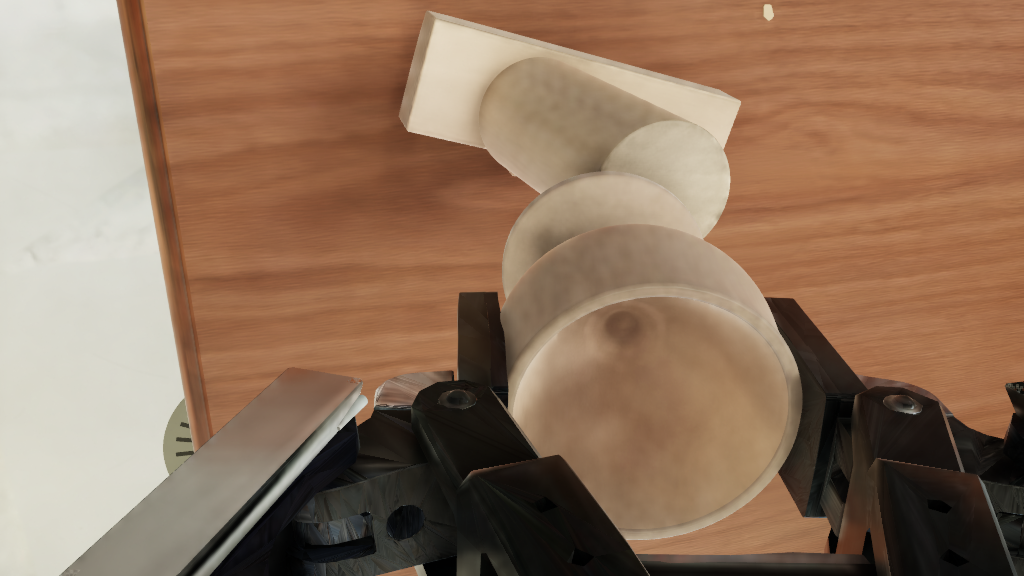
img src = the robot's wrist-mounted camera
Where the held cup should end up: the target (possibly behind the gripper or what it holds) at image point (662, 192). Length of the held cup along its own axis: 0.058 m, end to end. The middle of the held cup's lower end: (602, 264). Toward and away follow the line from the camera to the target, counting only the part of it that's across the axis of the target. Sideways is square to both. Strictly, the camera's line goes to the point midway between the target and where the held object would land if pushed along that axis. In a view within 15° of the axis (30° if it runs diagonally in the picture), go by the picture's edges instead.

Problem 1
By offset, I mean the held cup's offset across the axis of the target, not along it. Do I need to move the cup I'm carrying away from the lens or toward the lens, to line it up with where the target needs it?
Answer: I need to move it away from the lens.
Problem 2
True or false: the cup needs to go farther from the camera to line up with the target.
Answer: True
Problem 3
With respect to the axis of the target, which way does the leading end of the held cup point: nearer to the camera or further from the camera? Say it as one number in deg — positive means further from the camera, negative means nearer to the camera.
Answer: 8
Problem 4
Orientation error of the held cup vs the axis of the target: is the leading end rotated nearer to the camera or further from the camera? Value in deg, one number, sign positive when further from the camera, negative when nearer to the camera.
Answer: 8
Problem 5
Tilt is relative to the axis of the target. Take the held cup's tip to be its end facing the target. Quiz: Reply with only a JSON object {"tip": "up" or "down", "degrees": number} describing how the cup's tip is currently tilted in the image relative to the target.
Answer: {"tip": "up", "degrees": 9}
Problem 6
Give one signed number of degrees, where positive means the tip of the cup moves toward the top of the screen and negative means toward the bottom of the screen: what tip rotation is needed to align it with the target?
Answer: -9
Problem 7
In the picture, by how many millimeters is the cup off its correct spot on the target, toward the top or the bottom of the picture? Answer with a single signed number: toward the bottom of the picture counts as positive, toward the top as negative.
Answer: +19.4 mm
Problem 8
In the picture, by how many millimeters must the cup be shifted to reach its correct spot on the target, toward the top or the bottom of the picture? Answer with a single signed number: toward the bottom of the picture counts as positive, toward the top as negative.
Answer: -19.4 mm
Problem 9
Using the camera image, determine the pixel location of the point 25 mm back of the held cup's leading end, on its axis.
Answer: (619, 321)
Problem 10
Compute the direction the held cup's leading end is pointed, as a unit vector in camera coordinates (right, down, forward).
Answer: [-0.04, -0.44, 0.90]
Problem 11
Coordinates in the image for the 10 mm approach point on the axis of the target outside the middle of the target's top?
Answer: (682, 208)
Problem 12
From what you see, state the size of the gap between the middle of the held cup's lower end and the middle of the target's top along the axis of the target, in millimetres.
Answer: 8.0
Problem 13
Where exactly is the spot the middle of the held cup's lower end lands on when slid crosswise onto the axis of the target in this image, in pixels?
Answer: (678, 205)
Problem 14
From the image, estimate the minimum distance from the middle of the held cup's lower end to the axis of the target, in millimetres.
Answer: 19.6
